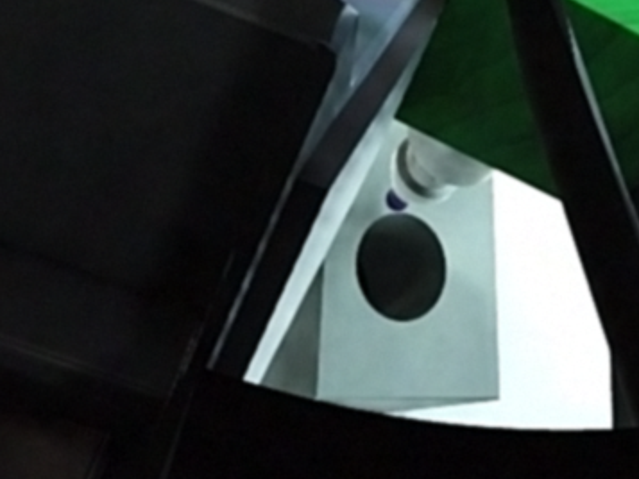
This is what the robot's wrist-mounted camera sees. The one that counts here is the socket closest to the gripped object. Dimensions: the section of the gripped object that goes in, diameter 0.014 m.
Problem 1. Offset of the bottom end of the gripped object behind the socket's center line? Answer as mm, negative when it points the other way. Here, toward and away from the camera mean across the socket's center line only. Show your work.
Leading end at [393, 203], socket at [402, 265]
Gap along the axis ≈ 3.1 mm
Pushed straight in, it lands at [383, 207]
Its miss has a component of 0.5 px toward the viewer
Scale that way ≈ 5.78 px/mm
Offset = 0.5 / 5.78 = 0.1 mm
So: -0.1

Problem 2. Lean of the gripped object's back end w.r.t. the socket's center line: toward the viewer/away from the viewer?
Toward
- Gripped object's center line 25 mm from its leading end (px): [459, 132]
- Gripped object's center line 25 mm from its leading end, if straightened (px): [484, 164]
